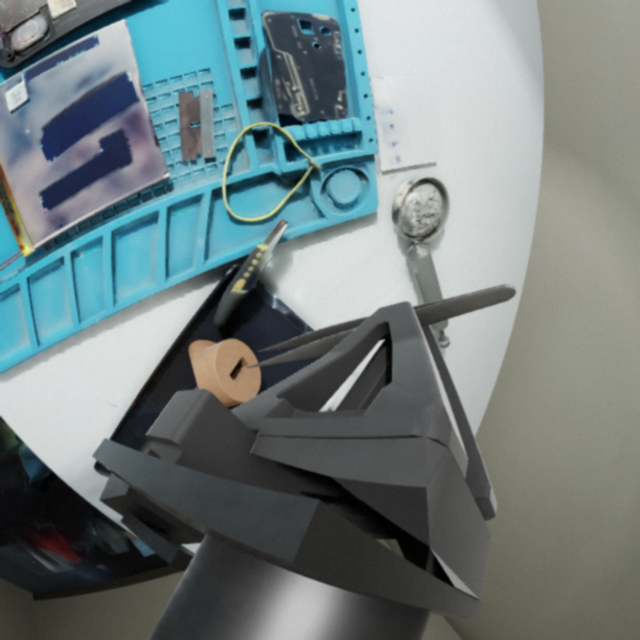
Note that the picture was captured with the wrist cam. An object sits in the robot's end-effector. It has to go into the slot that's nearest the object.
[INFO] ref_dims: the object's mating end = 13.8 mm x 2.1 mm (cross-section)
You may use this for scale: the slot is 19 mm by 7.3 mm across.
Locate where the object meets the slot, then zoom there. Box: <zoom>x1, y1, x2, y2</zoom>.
<zoom>170, 300, 340, 470</zoom>
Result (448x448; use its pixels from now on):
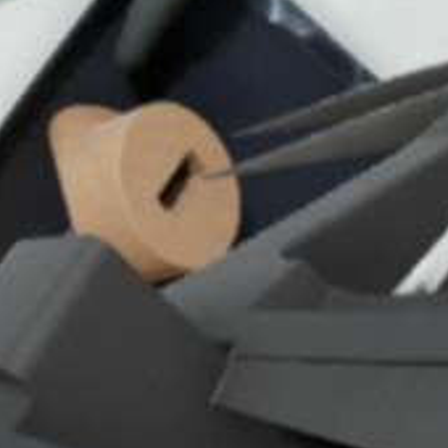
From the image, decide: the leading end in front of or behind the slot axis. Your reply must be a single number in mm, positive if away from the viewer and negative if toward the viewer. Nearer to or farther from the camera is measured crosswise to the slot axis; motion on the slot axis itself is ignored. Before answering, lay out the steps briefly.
Leading end at (216, 157), slot at (183, 184)
Gap along the axis ≈ 18.9 mm
Pushed straight in, it lands at (155, 178)
Its miss has a component of 24.5 px toward the viewer
Scale that way ≈ 2.96 px/mm
Offset = 24.5 / 2.96 = 8.3 mm
Final answer: -8.3
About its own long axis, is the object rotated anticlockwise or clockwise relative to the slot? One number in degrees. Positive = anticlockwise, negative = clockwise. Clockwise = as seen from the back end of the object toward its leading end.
3
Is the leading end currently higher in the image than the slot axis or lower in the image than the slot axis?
higher
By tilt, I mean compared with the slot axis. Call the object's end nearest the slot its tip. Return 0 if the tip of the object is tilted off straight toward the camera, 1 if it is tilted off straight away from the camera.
1
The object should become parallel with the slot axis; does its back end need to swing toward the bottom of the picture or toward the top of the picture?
up
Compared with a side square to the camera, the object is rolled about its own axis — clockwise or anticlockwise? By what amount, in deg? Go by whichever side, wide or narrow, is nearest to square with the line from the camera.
anticlockwise, 32 degrees
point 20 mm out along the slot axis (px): (247, 162)
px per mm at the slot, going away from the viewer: 2.9
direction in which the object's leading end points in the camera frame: [-0.80, 0.24, 0.56]
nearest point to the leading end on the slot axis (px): (243, 163)
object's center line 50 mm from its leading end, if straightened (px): (419, 83)
